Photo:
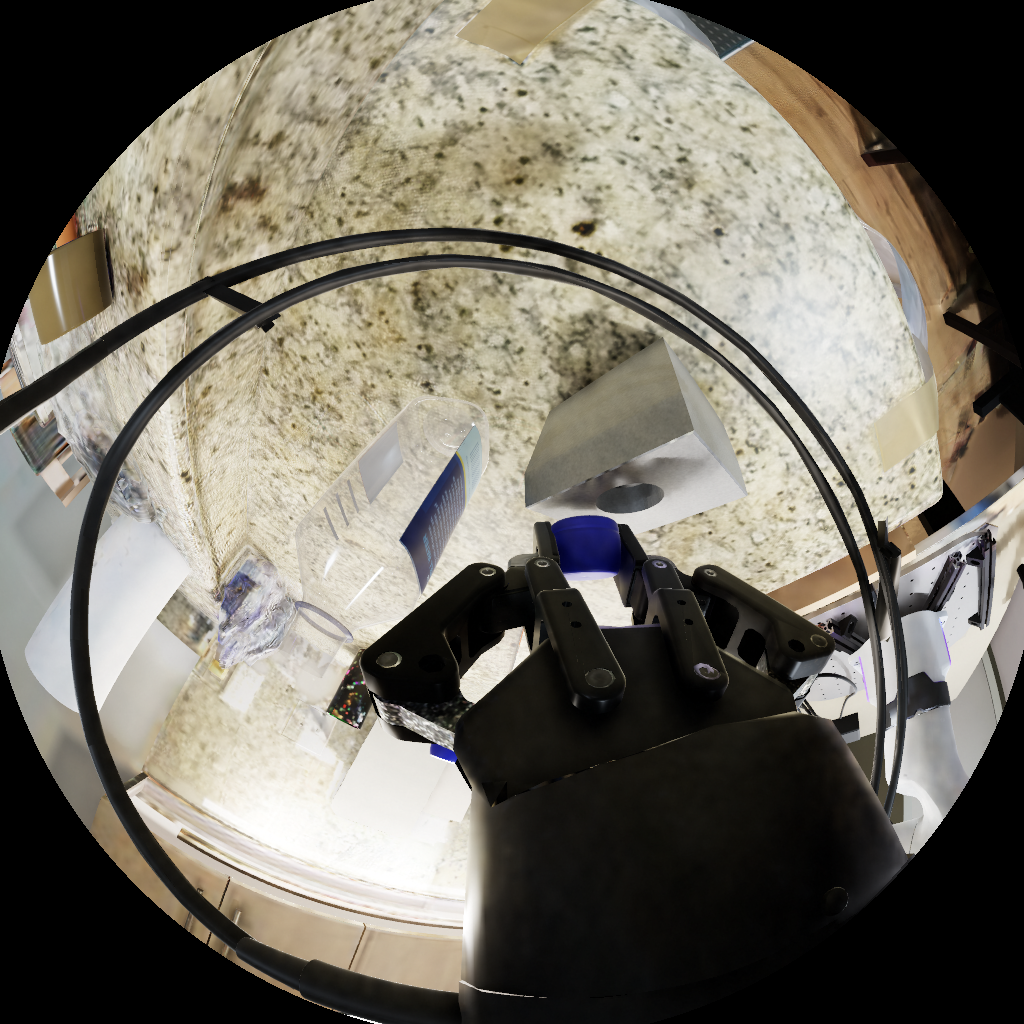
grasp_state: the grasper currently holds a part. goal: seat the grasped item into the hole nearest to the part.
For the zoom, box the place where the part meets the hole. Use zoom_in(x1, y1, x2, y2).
zoom_in(470, 390, 740, 660)
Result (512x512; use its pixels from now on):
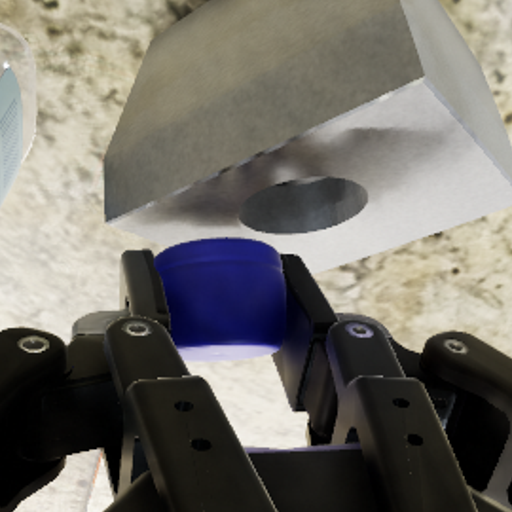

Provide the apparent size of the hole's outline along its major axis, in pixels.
132 px

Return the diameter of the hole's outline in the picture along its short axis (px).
55 px

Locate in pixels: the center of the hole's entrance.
[303, 208]

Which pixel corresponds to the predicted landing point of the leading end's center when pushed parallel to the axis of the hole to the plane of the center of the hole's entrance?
[212, 216]

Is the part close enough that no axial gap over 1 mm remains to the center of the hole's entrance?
No

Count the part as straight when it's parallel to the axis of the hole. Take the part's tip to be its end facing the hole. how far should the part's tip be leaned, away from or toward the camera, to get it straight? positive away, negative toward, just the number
+5°

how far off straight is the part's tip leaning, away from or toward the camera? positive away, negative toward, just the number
-5°

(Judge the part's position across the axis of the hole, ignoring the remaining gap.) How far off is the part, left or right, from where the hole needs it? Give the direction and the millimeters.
22.1 mm left

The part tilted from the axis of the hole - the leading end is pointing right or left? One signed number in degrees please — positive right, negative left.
2

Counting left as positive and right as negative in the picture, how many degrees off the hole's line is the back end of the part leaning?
2°

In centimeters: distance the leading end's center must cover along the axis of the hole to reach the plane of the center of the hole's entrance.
0.99 cm

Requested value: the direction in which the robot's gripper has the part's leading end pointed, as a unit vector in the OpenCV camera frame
[-0.01, -0.95, 0.32]

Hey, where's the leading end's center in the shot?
[215, 254]
